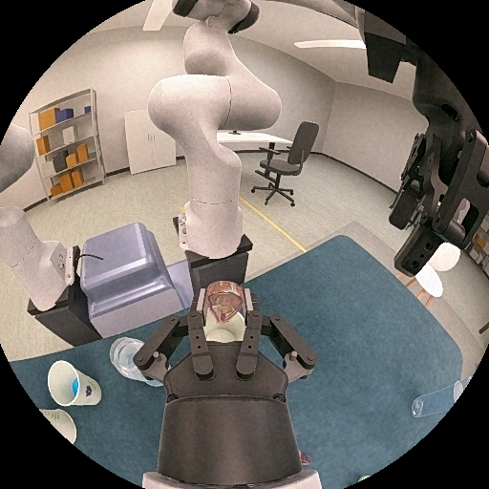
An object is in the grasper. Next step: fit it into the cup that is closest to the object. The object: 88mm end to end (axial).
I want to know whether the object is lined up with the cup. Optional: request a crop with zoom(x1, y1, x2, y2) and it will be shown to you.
zoom(170, 290, 270, 390)
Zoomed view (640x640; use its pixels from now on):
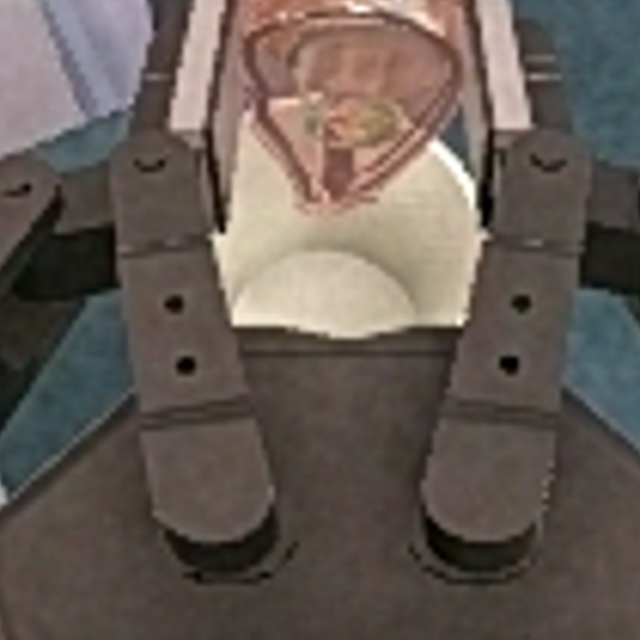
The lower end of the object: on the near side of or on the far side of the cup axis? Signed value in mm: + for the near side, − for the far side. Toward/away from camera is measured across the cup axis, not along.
-5
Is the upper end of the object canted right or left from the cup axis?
right
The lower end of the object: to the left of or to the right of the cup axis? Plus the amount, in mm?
0 mm
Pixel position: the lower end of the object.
[321, 195]
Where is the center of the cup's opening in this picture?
[320, 242]
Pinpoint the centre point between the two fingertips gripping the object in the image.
[352, 52]
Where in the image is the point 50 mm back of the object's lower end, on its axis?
[335, 86]
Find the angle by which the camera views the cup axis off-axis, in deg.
22°
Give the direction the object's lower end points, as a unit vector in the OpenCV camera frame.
[-0.16, 0.73, 0.66]
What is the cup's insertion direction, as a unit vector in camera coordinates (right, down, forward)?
[-0.10, 0.74, 0.66]
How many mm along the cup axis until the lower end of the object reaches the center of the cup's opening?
Unclear from this far: roughly 0 to 28 mm. A closer look would settle it.
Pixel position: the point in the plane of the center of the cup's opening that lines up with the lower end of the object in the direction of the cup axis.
[321, 220]
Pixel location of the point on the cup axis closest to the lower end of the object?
[320, 217]
